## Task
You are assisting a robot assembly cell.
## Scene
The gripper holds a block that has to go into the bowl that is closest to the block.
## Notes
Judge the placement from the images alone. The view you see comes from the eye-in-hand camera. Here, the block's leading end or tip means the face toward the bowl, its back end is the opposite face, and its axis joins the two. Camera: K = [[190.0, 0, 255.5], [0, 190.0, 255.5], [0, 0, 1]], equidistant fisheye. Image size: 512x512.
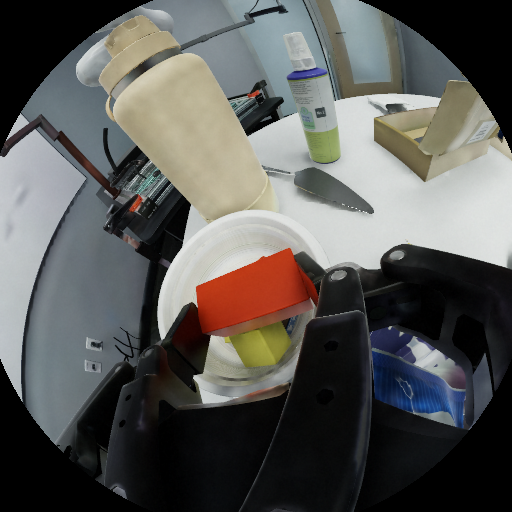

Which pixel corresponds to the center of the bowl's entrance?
[226, 291]

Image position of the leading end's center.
[261, 303]

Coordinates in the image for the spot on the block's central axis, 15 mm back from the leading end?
[252, 297]

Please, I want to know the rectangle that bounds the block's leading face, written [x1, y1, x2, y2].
[218, 266, 314, 337]

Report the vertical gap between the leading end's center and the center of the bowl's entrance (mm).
10.2

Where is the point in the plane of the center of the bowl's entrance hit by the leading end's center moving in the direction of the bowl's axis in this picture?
[267, 307]

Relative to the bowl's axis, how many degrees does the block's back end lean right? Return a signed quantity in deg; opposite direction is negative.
0

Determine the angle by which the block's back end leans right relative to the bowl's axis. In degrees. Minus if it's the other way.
0

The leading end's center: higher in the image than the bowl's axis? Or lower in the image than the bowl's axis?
Lower

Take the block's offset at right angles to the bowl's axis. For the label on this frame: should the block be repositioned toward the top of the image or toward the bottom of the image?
Top
